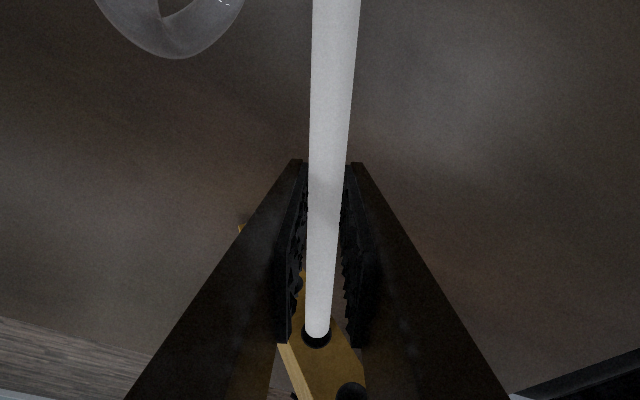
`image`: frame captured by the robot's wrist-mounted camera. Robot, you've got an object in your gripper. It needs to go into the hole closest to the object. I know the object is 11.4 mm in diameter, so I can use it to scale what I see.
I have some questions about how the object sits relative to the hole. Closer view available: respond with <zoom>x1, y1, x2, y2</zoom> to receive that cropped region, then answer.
<zoom>250, 270, 380, 400</zoom>
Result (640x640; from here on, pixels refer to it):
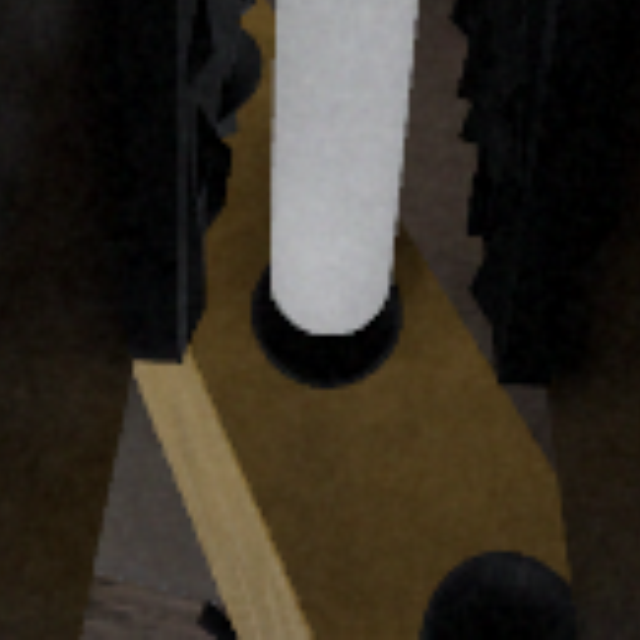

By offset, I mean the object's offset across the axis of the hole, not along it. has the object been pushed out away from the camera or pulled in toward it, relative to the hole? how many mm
pushed out away from the camera, 2 mm

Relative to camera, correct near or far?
Near

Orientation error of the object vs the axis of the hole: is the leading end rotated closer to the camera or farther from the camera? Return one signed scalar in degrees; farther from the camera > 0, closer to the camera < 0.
-4

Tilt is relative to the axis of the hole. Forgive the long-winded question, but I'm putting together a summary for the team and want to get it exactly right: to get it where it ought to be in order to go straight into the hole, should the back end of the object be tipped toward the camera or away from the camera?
Toward

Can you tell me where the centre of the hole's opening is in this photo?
(326, 309)

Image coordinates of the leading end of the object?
(329, 282)

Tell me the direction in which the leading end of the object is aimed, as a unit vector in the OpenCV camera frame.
[-0.04, 0.86, 0.52]

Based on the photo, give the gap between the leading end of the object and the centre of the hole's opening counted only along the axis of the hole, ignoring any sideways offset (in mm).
2

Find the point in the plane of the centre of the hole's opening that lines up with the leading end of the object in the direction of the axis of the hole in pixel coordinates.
(329, 292)

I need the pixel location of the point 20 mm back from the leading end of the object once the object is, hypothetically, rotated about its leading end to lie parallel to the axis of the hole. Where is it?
(337, 158)

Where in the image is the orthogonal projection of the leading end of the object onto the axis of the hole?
(327, 298)
